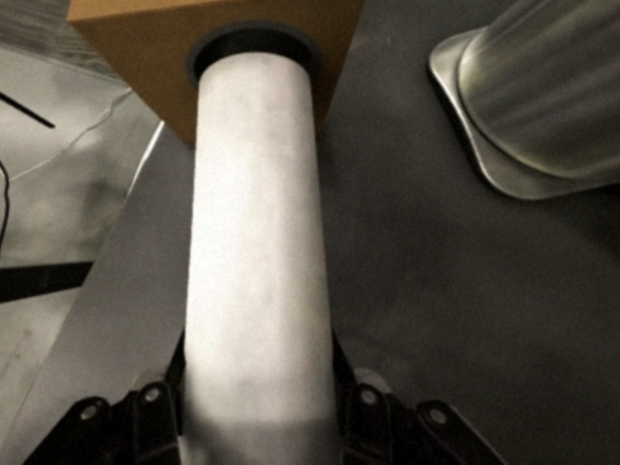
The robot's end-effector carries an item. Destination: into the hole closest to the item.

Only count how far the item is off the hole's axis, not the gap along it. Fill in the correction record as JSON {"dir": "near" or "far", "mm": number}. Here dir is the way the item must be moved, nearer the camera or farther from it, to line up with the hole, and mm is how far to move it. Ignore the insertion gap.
{"dir": "near", "mm": 3}
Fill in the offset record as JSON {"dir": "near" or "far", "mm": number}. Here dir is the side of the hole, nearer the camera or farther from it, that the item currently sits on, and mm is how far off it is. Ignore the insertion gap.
{"dir": "far", "mm": 3}
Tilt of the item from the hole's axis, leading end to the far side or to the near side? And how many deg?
0°
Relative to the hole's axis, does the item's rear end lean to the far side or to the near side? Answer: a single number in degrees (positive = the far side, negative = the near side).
0
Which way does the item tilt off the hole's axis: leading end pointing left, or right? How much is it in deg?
Right, 1°
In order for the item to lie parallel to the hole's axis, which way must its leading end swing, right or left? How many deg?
Left, 1°
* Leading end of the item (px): (254, 89)
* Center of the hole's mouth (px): (252, 74)
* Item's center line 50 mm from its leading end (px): (255, 170)
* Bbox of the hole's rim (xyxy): [193, 28, 313, 103]
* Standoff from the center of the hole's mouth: 0.8 cm
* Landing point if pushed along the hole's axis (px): (253, 77)
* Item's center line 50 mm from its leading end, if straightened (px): (257, 169)
